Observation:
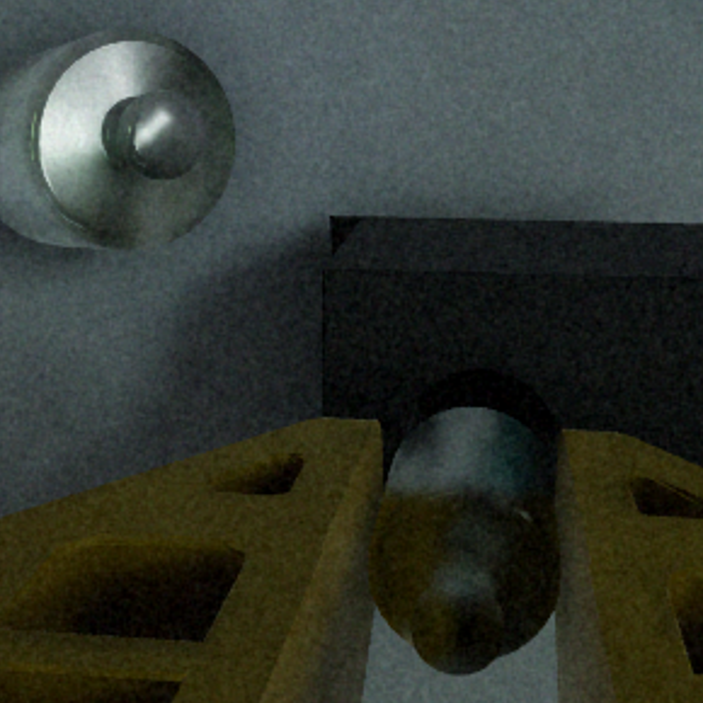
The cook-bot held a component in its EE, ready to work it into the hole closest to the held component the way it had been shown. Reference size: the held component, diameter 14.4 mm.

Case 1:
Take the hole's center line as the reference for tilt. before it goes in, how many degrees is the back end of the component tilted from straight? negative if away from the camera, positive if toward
-5°
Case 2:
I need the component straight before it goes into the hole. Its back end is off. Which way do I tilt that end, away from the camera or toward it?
Toward the camera.
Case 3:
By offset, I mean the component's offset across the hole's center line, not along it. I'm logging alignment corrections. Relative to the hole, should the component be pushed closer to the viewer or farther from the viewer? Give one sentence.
It should be pushed farther from the viewer.
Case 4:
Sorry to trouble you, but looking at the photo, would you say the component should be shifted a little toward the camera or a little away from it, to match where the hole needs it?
away
